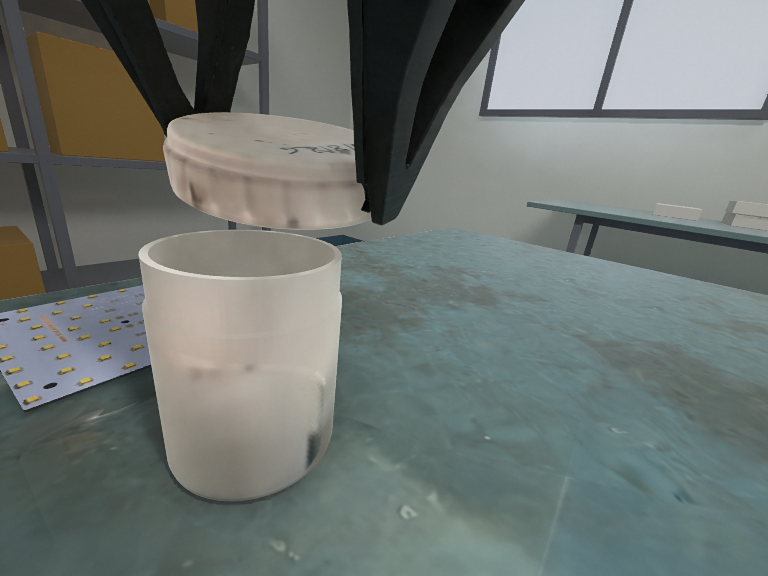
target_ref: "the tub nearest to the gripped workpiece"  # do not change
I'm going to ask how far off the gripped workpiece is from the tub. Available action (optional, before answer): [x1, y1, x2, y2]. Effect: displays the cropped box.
[100, 30, 520, 450]
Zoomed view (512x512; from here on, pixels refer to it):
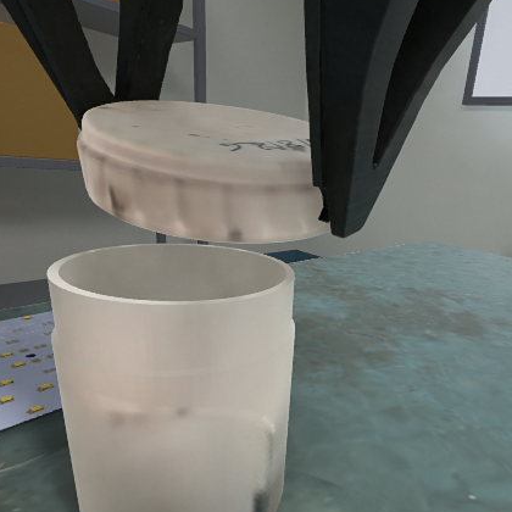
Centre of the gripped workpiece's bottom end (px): [231, 192]
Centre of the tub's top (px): [182, 267]
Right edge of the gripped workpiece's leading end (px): [348, 200]
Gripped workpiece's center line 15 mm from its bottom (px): [231, 129]
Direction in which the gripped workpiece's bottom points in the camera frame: [-0.16, 0.83, 0.54]
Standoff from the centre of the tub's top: 17.2 mm
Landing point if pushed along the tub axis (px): [230, 259]
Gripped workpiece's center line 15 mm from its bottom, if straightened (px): [231, 128]
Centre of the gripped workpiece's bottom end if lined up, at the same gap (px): [180, 192]
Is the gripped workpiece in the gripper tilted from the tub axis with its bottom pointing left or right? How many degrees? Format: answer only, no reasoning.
Right, 1°
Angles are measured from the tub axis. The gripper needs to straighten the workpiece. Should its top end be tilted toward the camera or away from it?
away
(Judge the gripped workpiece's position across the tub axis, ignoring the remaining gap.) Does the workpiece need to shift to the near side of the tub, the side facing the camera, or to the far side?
near
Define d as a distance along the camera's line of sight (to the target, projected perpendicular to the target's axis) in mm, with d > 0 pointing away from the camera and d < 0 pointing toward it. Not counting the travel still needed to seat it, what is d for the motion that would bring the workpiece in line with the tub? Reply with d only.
-9.2
